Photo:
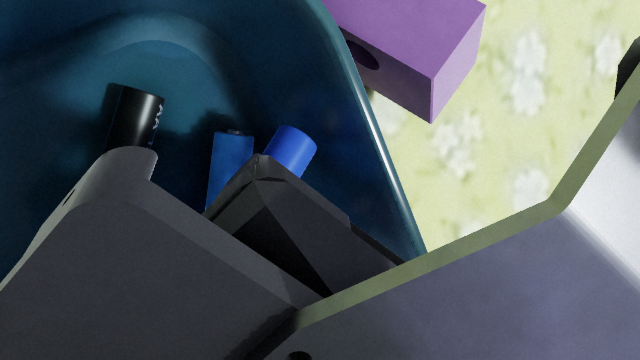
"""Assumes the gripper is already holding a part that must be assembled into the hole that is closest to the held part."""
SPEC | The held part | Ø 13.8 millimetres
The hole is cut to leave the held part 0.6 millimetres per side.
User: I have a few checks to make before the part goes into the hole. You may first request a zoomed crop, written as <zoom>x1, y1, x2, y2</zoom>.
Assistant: <zoom>230, 0, 440, 210</zoom>
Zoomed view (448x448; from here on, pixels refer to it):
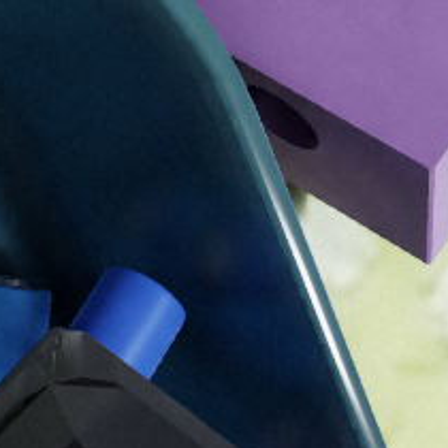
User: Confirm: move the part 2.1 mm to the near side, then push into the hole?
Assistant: Not yet. That move goes the wrong way. Swing the part's tail end 5° left and 11° to the far side, pivoting on its leading end. Shift the part 2.1 mm to the far side. Then slide it straight in.
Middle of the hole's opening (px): [278, 117]
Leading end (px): [151, 285]
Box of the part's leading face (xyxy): [114, 259, 188, 311]
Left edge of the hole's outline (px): [239, 87]
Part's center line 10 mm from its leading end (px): [117, 340]
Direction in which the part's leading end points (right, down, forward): [0.48, -0.82, 0.30]
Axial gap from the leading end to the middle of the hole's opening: 33.0 mm
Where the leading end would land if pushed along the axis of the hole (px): [279, 113]
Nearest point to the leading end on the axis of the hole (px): [151, 288]
